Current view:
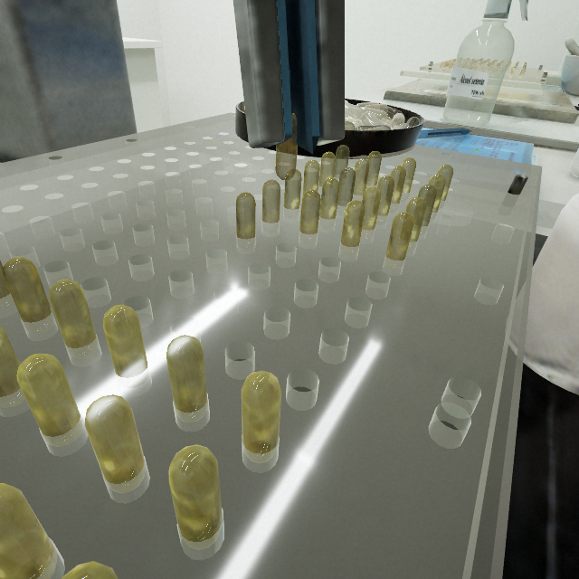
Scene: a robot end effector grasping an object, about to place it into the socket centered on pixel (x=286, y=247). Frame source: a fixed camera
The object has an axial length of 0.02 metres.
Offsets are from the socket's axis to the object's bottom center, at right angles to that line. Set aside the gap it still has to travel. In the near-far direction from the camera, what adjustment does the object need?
Move it nearer the camera.
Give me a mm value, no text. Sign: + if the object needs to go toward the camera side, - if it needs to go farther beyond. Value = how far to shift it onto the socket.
8
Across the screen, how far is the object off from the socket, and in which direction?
1 mm to the left
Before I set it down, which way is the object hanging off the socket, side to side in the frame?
Left
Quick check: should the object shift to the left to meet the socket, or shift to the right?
It should shift to the right.
